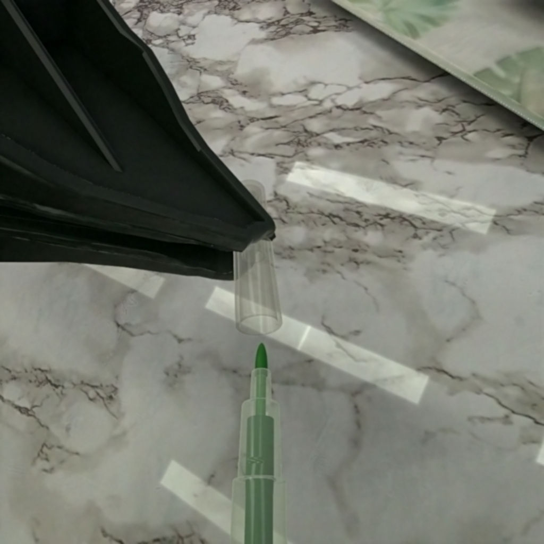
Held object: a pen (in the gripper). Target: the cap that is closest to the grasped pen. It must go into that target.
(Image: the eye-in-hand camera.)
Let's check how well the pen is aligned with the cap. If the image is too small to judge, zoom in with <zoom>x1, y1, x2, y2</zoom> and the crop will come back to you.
<zoom>130, 290, 310, 470</zoom>
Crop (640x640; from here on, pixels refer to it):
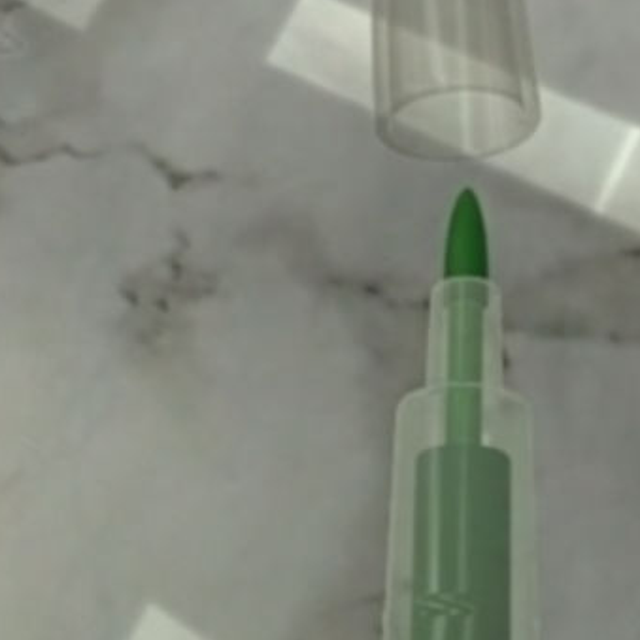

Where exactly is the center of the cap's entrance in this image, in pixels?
(458, 125)

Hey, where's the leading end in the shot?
(467, 187)

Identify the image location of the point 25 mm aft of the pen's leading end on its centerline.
(460, 633)

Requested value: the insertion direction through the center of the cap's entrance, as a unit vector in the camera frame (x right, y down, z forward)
[-0.09, -0.83, 0.55]

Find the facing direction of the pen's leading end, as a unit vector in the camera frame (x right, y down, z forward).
[0.00, -0.84, 0.54]

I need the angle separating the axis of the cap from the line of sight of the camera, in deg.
62 deg

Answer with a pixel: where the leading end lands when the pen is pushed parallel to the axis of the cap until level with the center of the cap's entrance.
(460, 107)

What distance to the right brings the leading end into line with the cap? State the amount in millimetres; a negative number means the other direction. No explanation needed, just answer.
-0.3

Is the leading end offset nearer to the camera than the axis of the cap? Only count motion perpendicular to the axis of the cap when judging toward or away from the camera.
Yes

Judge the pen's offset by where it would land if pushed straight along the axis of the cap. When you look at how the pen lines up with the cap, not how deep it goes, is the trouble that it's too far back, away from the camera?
No

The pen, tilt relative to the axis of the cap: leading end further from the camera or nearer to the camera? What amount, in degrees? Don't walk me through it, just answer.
Nearer, 1 deg

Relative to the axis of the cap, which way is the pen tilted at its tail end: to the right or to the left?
Left

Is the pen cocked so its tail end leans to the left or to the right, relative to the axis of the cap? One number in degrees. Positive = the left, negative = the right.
+5
